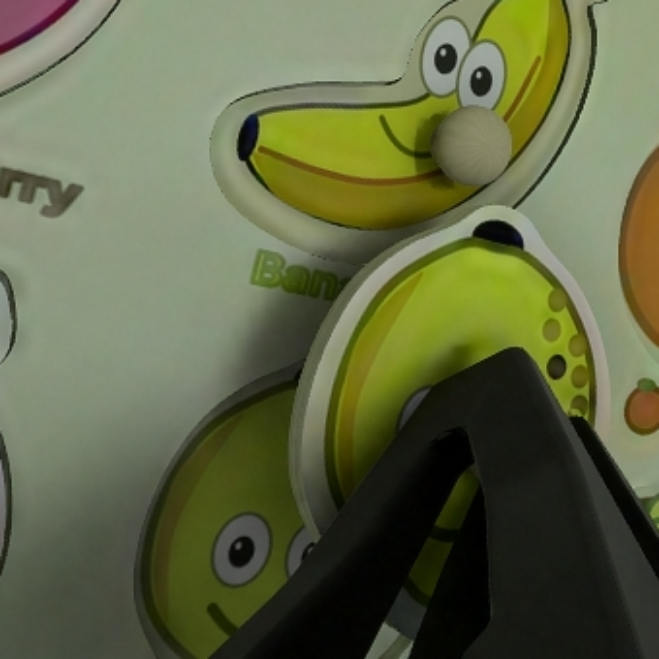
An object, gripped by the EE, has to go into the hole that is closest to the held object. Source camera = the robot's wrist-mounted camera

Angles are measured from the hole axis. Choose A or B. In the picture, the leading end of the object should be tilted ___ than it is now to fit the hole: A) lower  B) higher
B
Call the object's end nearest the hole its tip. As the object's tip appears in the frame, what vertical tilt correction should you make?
Tip tilted up
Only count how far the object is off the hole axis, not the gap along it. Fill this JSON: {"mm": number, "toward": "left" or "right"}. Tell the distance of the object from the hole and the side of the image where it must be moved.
{"mm": 13.2, "toward": "left"}
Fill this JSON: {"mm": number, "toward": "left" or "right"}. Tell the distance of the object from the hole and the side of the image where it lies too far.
{"mm": 13.2, "toward": "right"}
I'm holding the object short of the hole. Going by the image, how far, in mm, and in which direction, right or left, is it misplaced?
13.2 mm, right
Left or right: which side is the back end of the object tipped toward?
Right
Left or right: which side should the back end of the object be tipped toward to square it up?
Left
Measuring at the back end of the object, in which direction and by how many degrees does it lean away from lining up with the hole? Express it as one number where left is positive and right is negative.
-4°
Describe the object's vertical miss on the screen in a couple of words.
Too far up
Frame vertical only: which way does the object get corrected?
Toward the bottom
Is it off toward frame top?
Yes
